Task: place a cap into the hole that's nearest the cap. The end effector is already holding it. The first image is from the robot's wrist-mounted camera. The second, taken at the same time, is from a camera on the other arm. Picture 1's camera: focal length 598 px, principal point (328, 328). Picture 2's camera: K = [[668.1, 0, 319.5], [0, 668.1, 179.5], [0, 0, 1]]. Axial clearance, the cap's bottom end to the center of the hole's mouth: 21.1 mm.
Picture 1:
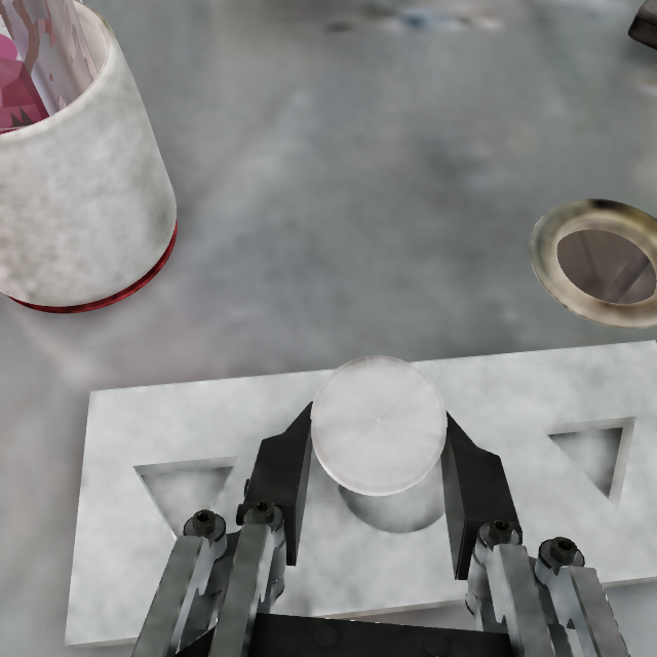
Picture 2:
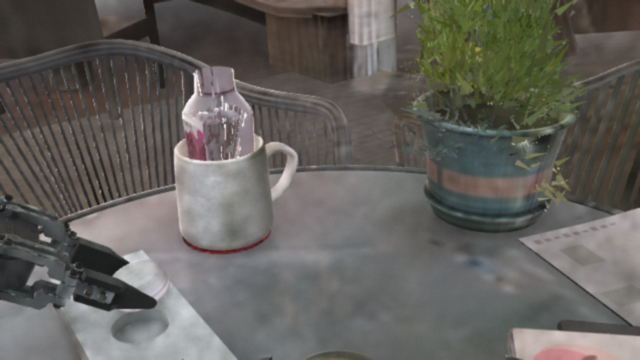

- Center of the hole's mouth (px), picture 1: (396, 469)
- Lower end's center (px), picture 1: (376, 428)
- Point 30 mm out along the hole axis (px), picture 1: (406, 440)
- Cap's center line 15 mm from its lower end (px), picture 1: (378, 422)
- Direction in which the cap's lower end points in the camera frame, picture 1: [0.03, 0.30, 0.95]
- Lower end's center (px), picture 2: (143, 293)
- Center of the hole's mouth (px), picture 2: (140, 325)
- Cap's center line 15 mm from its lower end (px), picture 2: (135, 278)
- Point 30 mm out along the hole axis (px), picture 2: (134, 292)
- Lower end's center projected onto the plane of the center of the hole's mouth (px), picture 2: (147, 316)
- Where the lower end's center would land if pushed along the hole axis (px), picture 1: (371, 450)

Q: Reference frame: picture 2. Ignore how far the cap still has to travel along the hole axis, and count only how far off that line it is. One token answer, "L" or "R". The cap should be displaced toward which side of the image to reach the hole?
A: L

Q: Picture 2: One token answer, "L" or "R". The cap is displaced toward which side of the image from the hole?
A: R

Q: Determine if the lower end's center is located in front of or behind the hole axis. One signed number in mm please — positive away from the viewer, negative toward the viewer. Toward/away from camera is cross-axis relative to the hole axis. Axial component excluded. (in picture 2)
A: 9.6

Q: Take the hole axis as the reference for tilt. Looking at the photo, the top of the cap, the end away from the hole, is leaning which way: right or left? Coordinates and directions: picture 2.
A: left

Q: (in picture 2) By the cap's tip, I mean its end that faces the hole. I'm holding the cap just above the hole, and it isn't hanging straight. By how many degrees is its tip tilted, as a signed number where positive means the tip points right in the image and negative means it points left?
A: 13°

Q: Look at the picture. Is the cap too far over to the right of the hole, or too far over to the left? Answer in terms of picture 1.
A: left

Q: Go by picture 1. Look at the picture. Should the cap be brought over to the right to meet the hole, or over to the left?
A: right

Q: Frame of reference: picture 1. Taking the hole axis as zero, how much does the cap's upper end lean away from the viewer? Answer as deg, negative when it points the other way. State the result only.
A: -13

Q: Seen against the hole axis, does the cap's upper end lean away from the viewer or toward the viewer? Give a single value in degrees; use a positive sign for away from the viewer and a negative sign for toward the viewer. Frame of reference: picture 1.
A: -13
